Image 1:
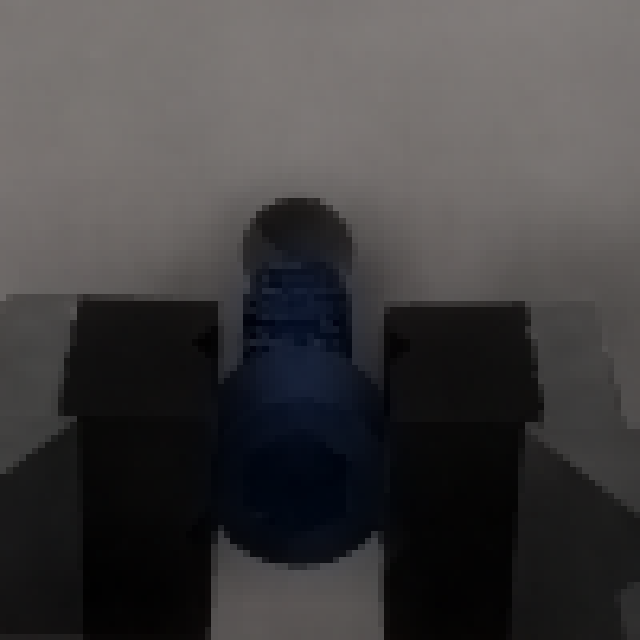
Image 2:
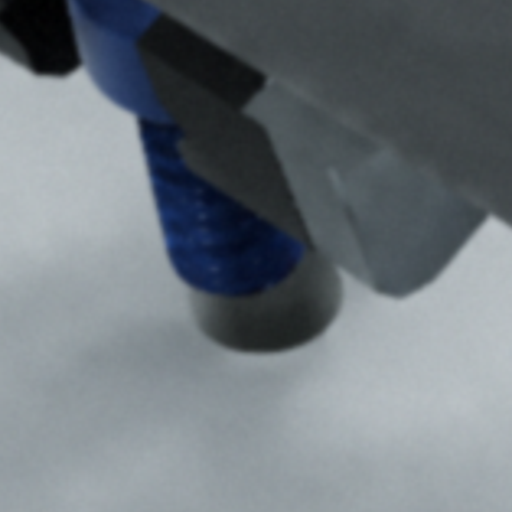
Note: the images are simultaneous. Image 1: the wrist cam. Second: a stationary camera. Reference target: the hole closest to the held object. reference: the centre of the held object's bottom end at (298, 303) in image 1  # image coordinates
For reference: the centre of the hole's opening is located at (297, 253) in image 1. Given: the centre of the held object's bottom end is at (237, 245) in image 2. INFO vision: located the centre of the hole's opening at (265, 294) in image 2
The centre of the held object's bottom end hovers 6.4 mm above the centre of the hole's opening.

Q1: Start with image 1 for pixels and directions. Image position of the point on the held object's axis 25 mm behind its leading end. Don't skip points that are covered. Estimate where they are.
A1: (300, 458)
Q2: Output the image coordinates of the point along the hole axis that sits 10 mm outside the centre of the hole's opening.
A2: (291, 290)
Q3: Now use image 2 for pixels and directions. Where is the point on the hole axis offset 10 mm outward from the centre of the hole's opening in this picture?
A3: (252, 178)
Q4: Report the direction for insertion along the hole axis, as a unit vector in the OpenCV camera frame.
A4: [0.07, 0.67, 0.74]
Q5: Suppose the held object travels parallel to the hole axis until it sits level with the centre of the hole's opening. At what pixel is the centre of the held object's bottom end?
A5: (246, 318)
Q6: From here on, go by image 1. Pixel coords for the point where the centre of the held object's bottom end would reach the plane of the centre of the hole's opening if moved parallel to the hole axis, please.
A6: (301, 279)
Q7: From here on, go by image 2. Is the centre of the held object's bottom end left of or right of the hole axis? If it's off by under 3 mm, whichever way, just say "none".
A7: none
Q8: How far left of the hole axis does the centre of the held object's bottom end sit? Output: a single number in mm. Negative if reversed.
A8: 1
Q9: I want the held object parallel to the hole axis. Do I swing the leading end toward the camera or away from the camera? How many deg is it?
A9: Toward, 7°
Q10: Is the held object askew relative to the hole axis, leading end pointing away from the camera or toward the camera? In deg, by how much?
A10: Away, 7°
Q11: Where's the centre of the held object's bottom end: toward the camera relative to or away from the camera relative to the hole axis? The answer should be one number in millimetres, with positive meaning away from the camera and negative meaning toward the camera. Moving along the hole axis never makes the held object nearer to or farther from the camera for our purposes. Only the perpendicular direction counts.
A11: -2
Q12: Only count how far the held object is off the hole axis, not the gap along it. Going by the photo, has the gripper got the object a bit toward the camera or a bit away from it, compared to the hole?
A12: A bit toward the camera, 2 mm.
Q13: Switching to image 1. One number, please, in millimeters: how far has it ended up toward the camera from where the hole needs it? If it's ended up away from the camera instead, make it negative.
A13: -2 mm
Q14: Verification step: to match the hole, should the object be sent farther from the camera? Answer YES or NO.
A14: NO
